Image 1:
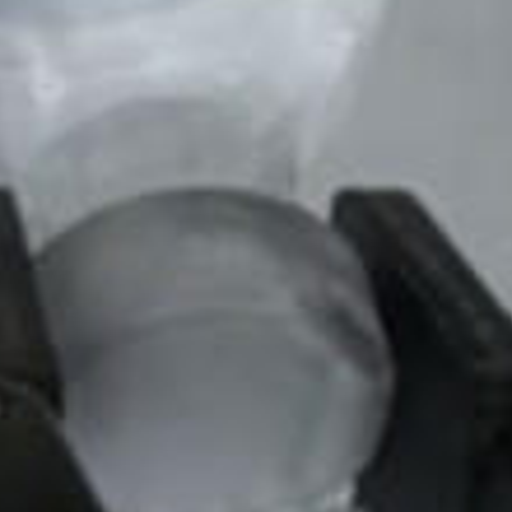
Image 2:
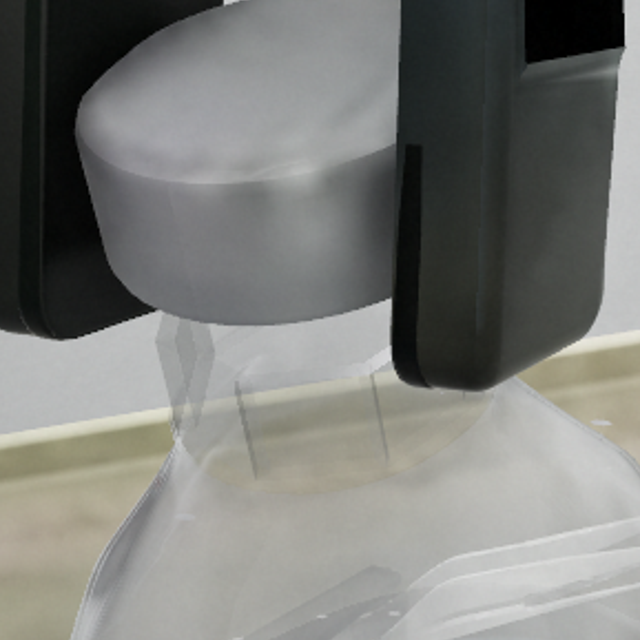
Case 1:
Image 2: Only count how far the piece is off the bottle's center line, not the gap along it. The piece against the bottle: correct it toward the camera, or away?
toward the camera
